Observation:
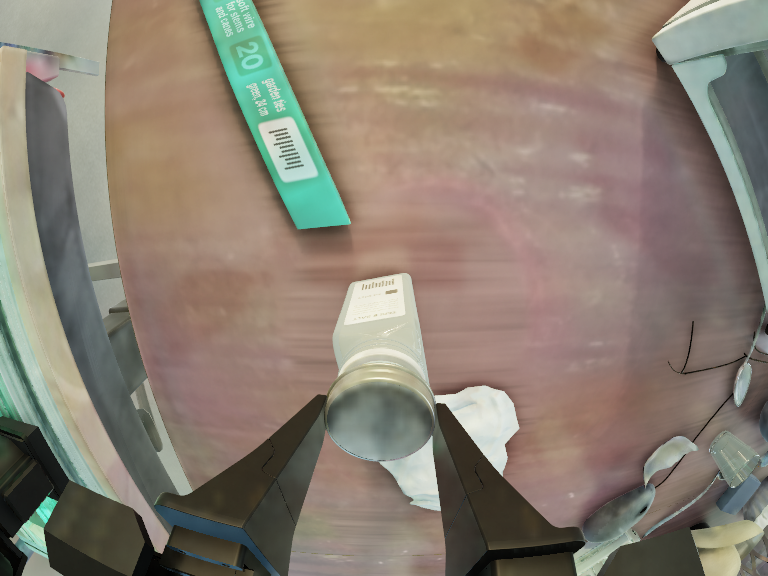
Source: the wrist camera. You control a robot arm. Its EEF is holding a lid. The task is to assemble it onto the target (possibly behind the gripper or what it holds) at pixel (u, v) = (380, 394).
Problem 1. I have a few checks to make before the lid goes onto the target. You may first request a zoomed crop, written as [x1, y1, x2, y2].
[270, 330, 450, 510]
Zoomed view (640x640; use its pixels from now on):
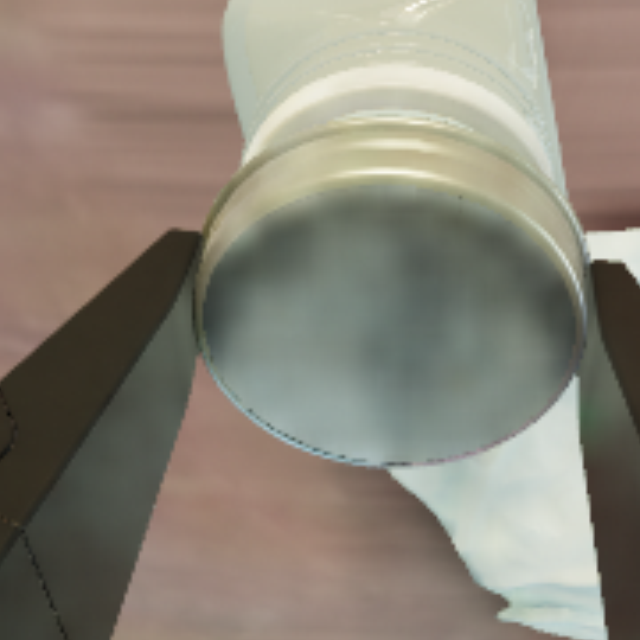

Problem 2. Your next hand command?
It's lined up and straight, so push it straight on.

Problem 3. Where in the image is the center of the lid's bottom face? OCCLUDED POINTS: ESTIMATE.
(393, 277)

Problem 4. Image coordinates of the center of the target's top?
(394, 227)

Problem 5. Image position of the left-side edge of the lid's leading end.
(198, 264)

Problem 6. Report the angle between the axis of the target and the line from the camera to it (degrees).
34.7

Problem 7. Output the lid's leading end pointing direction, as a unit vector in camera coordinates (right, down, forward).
[0.04, -0.33, 0.94]

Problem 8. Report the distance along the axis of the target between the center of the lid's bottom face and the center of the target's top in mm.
10 mm

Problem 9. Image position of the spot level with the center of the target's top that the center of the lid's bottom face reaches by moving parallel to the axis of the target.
(395, 228)

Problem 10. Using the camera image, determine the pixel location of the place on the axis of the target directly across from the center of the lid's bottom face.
(392, 276)

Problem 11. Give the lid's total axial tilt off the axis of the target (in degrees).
1.8
